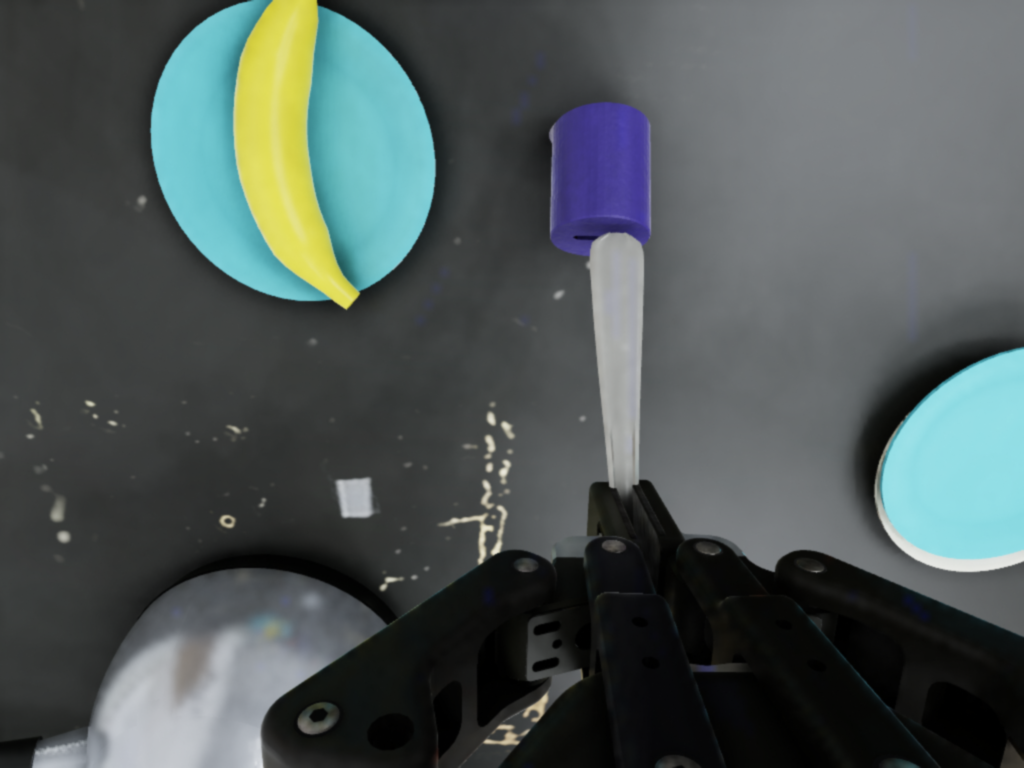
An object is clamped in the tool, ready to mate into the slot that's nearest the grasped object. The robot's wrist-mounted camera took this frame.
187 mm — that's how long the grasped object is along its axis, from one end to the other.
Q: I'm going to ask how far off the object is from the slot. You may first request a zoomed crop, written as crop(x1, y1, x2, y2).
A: crop(500, 200, 750, 450)
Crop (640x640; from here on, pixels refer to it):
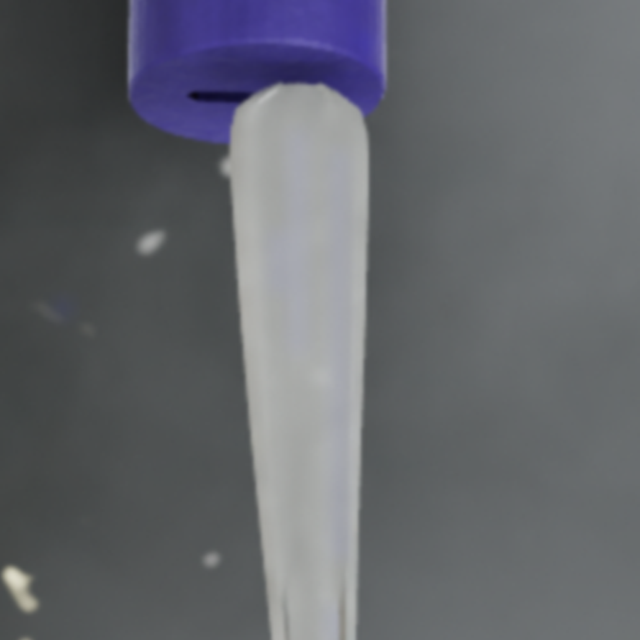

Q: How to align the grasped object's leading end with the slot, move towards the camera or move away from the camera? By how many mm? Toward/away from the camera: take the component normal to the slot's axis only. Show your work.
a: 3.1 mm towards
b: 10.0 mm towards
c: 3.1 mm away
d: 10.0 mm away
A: Leading end at [297, 85], slot at [255, 97]
Gap along the axis ≈ 2.9 mm
Pushed straight in, it lands at [297, 62]
Its miss has a component of 34.4 px towards the camera
Scale that way ≈ 3.44 px/mm
Offset = 34.4 / 3.44 = 10.0 mm
=> d

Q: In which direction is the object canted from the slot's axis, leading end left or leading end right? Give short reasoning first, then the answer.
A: Leading end at [297, 85]
50 mm back along its center line: [307, 511]
If it were straight, that would be at [294, 513]
The difference has a component of 12.5 px right
At about 9.21 px/mm, that's 12.5 / 9.21 = 1.4 mm
Its tail end leans asin(1.4 / 50) = 2° that way, so its leading end points left
=> Left

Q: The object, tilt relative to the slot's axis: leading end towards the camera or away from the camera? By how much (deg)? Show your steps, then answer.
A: If it were straight, the object would be seen about 67° from end-on
It's seen about 65° from end-on
Its tail end leans 67 - 65 = 2° towards the camera, so its leading end points away from the camera
=> Away, 2°
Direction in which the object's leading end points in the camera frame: [0.01, -0.98, 0.19]
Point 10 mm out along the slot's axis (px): [254, 175]
